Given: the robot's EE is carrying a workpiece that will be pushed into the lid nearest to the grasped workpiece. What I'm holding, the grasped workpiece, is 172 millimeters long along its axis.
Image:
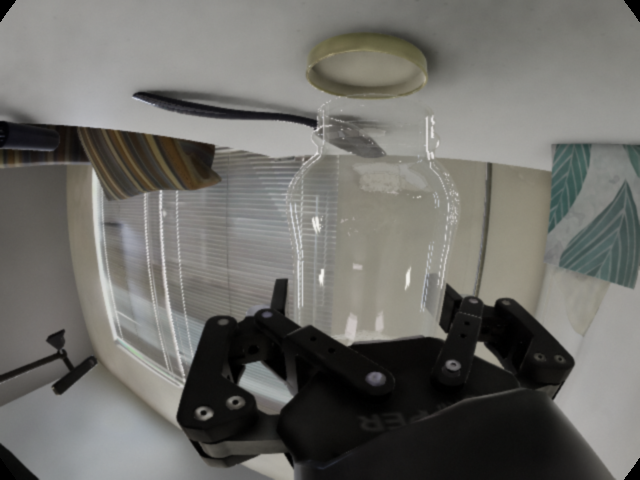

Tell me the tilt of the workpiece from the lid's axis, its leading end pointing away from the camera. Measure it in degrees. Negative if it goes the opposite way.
-1.0
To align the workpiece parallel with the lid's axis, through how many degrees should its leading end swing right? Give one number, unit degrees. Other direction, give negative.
0.7
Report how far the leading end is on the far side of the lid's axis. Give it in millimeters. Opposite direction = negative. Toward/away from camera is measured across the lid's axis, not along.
-5.3
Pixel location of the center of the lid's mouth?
(366, 79)
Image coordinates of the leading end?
(375, 112)
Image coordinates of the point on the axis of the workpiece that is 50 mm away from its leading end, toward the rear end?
(374, 209)
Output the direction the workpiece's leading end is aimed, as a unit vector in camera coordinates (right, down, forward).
[0.02, -0.98, -0.19]
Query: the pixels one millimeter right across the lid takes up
1.8
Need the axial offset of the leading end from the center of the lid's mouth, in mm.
21.1 mm
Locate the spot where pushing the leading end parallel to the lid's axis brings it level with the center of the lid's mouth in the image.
(375, 75)
